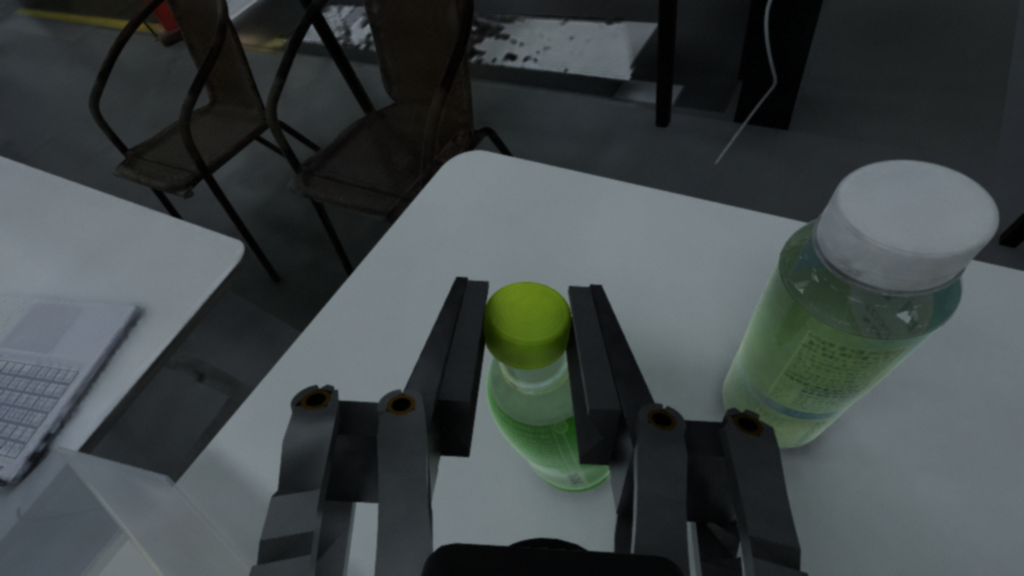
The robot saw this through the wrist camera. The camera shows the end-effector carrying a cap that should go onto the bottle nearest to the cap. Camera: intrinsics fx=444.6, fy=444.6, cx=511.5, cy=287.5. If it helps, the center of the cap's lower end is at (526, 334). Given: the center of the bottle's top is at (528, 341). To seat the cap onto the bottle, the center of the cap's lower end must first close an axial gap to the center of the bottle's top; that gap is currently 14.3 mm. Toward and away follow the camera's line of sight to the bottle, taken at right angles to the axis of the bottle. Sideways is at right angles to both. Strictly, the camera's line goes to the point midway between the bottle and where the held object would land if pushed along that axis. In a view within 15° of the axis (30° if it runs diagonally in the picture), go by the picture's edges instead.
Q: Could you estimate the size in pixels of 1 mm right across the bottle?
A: 2.5
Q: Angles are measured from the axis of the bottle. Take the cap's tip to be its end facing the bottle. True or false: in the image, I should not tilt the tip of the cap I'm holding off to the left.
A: True
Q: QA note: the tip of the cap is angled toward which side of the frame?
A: Left
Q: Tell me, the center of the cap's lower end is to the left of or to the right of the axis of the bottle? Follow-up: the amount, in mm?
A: 0.3 mm right
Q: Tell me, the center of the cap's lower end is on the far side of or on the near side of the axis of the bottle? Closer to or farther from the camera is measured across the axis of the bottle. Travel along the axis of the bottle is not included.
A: Near side
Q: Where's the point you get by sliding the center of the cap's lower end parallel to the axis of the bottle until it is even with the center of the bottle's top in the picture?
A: (533, 351)
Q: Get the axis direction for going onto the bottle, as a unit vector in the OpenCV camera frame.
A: [0.23, 0.54, 0.81]
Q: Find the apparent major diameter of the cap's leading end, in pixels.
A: 85
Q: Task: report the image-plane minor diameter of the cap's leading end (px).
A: 66
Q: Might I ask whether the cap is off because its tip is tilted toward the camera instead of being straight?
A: Yes
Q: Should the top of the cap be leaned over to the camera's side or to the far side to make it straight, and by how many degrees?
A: To the camera's side, 6 degrees.
